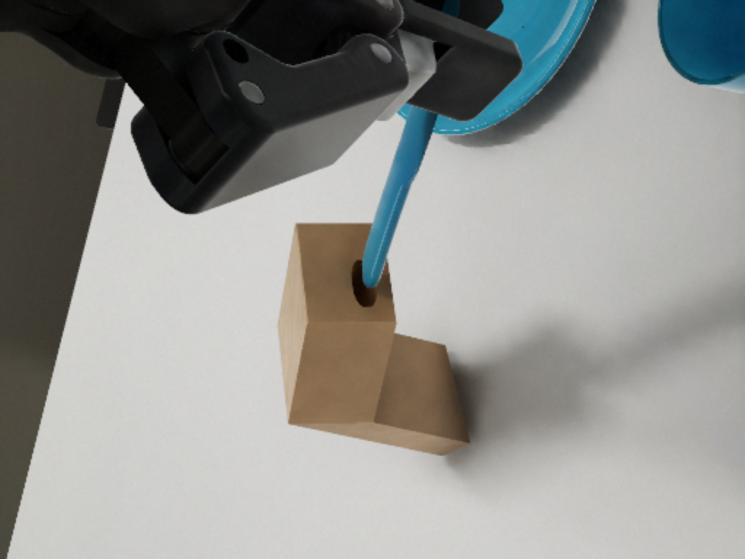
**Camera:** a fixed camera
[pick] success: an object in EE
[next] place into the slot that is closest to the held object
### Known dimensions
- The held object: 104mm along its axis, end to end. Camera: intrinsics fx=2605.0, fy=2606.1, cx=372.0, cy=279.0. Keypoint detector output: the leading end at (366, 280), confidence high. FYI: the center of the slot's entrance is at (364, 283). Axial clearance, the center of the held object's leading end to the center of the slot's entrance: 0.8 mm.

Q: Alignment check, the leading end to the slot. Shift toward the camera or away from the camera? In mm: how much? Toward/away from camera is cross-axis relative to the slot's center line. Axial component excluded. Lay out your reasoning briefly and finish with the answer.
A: Leading end at (366, 280), slot at (364, 283)
Gap along the axis ≈ 0.8 mm
Pushed straight in, it lands at (366, 282)
Its miss has a component of 1.2 px away from the camera
Scale that way ≈ 3.26 px/mm
Offset = 1.2 / 3.26 = 0.4 mm
Final answer: 0.4 mm toward
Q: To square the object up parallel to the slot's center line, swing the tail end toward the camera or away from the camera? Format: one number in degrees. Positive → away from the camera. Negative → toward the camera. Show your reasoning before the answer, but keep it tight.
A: If it were straight, the object would be seen about 38° from end-on
It's seen about 39° from end-on
Its tail end leans 39 - 38 = 1° away from the camera, so its leading end points toward the camera
Final answer: -1
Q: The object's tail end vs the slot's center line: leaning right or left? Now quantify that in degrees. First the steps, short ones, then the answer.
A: Leading end at (366, 280)
50 mm back along its center line: (409, 150)
If it were straight, that would be at (395, 149)
The difference has a component of 13.8 px right
At about 4.39 px/mm, that's 13.8 / 4.39 = 3.1 mm
Its tail end leans asin(3.1 / 50) = 4° that way, so its leading end points left
Final answer: 4° right
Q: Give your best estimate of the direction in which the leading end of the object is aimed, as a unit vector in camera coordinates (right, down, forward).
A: [-0.19, 0.59, 0.78]
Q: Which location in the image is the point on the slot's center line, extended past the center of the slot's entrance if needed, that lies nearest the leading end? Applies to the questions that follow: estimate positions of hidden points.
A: (364, 281)
